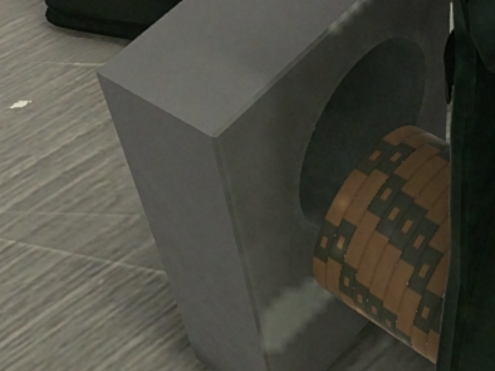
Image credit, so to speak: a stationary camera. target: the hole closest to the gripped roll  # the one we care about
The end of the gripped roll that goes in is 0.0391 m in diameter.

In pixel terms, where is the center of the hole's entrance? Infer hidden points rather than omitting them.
(365, 135)
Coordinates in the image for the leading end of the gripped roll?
(371, 208)
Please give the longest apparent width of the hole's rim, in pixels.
211
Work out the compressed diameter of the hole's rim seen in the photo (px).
90
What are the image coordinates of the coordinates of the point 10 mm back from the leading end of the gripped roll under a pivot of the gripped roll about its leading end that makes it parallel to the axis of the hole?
(411, 231)
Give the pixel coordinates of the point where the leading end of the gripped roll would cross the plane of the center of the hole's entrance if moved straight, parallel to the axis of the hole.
(352, 198)
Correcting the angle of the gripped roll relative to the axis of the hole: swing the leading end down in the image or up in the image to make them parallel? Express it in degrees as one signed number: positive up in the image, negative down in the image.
-2
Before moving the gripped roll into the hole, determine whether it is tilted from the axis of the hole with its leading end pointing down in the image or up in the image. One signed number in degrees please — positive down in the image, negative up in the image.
-2
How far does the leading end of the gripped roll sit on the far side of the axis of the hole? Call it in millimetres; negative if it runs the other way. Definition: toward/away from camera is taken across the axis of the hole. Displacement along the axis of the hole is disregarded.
9.2
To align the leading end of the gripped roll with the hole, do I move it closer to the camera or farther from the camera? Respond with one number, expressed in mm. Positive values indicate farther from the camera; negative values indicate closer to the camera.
-9.2
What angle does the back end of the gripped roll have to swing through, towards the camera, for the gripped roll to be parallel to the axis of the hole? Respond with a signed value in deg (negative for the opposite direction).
1
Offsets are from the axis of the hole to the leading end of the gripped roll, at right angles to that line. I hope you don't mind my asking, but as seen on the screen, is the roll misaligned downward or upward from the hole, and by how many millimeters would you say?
Downward, 12.9 mm
